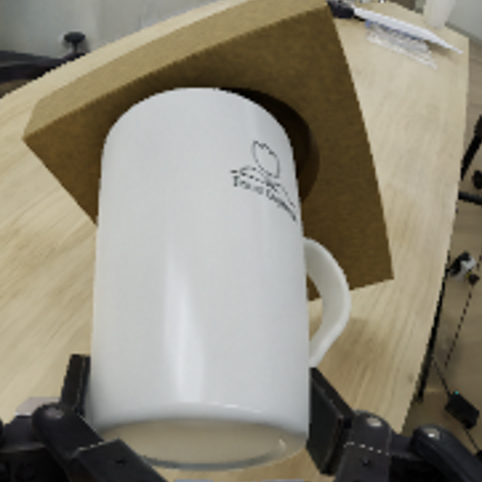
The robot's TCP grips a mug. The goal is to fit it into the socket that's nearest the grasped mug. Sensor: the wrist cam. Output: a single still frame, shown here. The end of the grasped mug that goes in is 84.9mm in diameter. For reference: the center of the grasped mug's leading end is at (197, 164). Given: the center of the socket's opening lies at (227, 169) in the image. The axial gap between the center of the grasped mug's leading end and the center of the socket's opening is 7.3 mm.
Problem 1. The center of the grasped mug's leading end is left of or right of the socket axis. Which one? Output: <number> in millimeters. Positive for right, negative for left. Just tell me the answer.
-13

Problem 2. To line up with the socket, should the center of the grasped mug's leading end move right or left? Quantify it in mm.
right, 13 mm

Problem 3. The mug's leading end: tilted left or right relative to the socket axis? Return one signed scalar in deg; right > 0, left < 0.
+2

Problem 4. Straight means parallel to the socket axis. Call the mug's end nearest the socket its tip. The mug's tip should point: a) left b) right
a

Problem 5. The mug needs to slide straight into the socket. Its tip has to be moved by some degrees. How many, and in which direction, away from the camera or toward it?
6 degrees, away from the camera.

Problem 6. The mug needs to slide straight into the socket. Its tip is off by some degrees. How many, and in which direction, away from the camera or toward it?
6 degrees, toward the camera.

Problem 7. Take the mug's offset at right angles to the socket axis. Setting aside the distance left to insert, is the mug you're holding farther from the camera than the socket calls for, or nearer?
Nearer
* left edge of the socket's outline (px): (136, 180)
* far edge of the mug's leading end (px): (207, 226)
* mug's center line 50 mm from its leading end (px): (200, 250)
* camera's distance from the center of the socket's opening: 23.3 cm
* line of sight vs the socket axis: 36°
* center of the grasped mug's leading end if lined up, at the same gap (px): (229, 178)
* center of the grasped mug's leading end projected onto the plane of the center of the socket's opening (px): (196, 155)
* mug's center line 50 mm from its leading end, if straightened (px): (204, 241)
